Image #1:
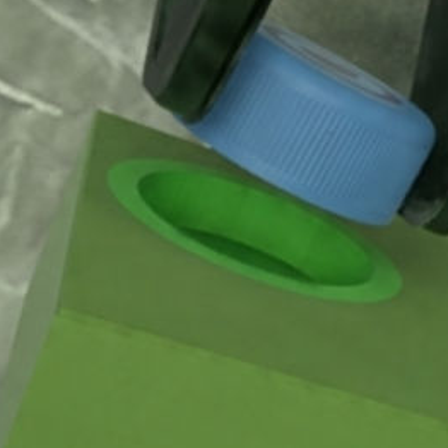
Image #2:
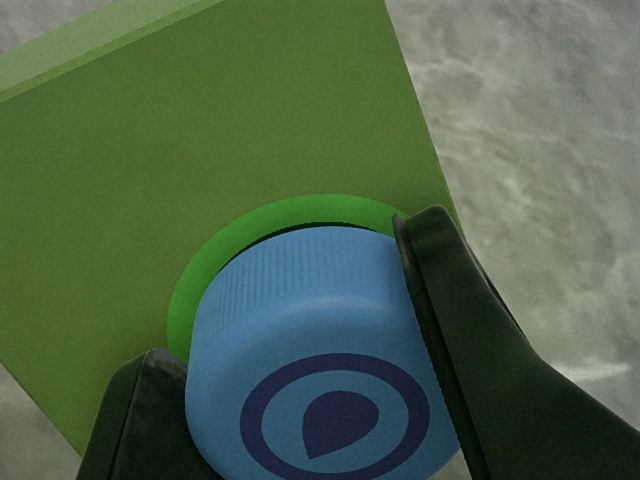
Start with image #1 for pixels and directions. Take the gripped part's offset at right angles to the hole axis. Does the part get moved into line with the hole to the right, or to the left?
right
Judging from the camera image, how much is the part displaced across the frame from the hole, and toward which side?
1 mm toward the left
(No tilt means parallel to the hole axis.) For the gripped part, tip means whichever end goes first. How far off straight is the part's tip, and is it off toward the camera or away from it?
3°, toward the camera
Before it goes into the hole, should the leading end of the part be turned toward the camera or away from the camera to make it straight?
away
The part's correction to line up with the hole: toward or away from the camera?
Away
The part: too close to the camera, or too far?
Too close
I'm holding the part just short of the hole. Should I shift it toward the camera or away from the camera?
I should shift it away from the camera.
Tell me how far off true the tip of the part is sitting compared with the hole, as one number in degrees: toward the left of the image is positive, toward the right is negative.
7°
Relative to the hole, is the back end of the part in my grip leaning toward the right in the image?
Yes
